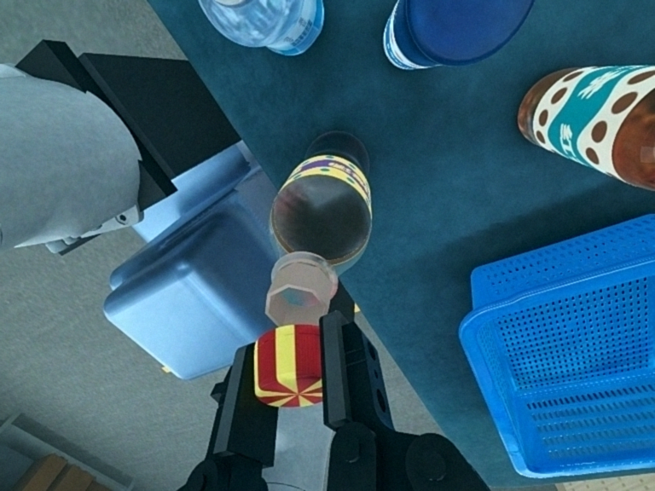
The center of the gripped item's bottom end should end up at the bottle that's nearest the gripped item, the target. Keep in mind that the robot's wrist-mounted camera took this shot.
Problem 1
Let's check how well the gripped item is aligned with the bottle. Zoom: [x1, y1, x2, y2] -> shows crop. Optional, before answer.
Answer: [190, 260, 360, 430]
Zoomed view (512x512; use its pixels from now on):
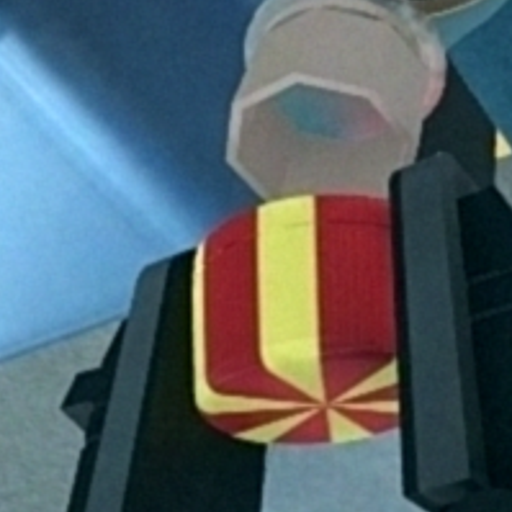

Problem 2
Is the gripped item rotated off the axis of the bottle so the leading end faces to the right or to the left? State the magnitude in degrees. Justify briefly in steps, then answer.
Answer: Leading end at x=321, y=257
10 mm back along its center line: x=323, y=335
If it were straight, that would be at x=305, y=324
The difference has a component of 21.0 px to the right
At about 8.33 px/mm, that's 21.0 / 8.33 = 2.5 mm
Its tail end leans asin(2.5 / 10) = 14° that way, so its leading end points to the left
So: Left, 14°

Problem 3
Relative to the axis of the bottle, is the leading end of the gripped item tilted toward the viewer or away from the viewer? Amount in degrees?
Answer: Toward, 11°

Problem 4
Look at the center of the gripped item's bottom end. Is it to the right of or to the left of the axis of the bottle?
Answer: Right

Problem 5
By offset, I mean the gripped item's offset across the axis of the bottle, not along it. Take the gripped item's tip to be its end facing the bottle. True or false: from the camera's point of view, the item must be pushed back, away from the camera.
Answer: False

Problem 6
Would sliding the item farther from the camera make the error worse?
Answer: Yes
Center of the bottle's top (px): x=320, y=152
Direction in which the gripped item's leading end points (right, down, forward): [-0.10, -0.70, 0.71]
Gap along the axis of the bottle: 7.9 mm
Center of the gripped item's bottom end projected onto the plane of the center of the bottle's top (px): x=332, y=212
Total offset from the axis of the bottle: 10.8 mm
